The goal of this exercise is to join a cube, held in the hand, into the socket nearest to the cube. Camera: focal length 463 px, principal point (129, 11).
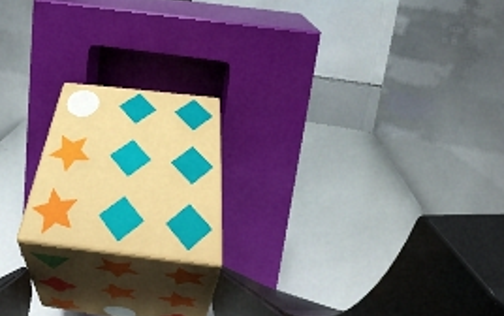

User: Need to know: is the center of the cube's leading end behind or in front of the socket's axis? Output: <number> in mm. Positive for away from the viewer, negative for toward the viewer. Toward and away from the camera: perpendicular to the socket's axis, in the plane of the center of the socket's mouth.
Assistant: -0.3

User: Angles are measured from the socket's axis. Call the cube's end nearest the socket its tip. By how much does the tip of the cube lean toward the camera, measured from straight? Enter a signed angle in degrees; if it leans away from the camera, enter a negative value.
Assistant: 29°

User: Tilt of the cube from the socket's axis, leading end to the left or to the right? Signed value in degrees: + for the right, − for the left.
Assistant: -8

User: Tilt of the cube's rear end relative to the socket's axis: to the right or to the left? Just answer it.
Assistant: Right
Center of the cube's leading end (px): (139, 132)
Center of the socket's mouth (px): (151, 120)
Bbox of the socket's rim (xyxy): [79, 43, 232, 195]
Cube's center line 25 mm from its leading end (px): (132, 191)
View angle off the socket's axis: 24°
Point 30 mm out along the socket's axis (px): (142, 153)
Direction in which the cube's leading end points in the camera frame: [0.13, -0.65, 0.75]
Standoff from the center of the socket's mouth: 15.3 mm
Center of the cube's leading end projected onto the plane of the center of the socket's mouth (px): (144, 117)
